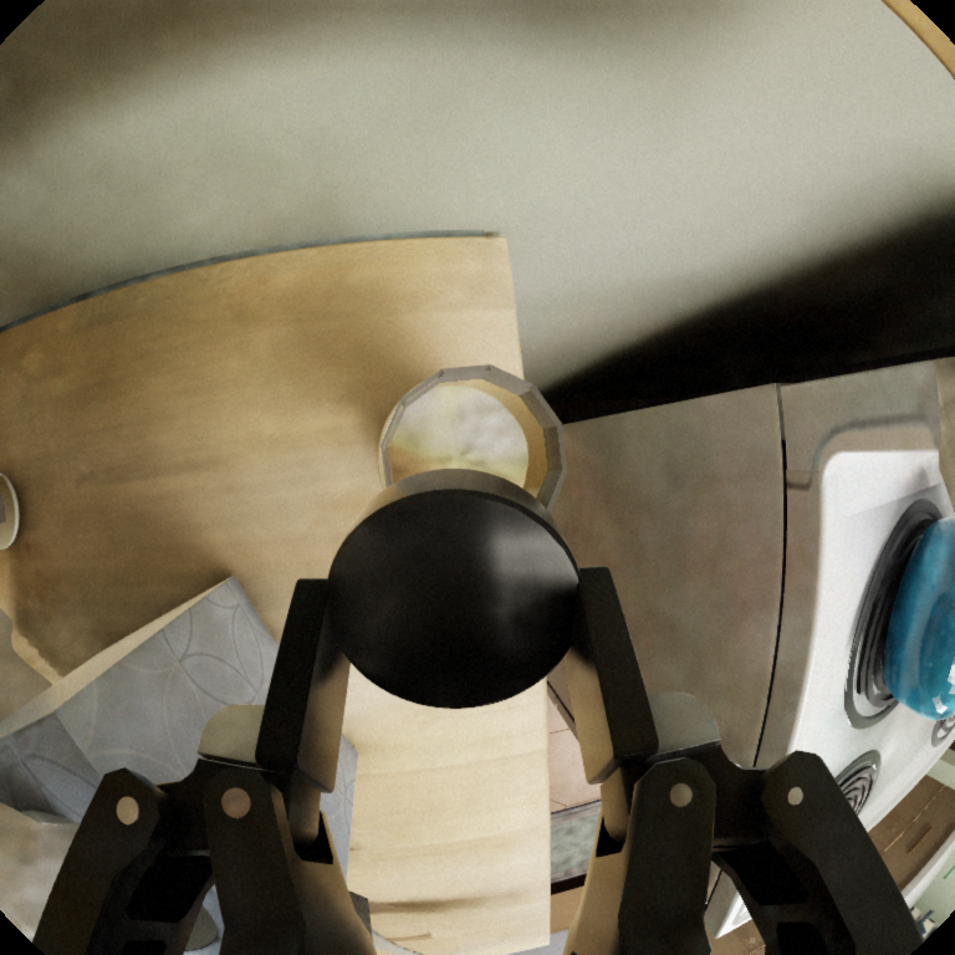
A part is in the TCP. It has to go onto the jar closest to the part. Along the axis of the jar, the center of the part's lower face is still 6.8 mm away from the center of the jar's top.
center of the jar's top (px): (477, 458)
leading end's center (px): (454, 581)
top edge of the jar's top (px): (477, 363)
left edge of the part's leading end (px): (341, 576)
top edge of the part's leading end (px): (453, 467)
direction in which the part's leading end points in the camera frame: [-0.04, -0.25, 0.97]
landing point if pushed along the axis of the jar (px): (451, 572)
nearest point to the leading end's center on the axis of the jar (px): (483, 458)
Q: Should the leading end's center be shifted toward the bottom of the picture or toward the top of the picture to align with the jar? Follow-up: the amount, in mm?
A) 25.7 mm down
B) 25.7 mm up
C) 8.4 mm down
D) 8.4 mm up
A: B
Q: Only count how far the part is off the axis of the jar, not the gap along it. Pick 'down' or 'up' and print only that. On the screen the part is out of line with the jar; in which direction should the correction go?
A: up
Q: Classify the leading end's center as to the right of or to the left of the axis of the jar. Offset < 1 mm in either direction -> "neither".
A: left
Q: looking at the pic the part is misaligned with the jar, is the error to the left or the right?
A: to the left
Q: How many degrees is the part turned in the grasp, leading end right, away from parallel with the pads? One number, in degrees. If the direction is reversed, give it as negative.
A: -0.3
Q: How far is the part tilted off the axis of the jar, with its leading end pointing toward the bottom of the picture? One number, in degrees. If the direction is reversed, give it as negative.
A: -12.3
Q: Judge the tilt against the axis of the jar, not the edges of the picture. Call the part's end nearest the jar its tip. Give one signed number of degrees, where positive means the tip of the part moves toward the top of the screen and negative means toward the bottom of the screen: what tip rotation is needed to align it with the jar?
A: -12.3
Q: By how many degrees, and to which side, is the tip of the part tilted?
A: 6.8° to the right
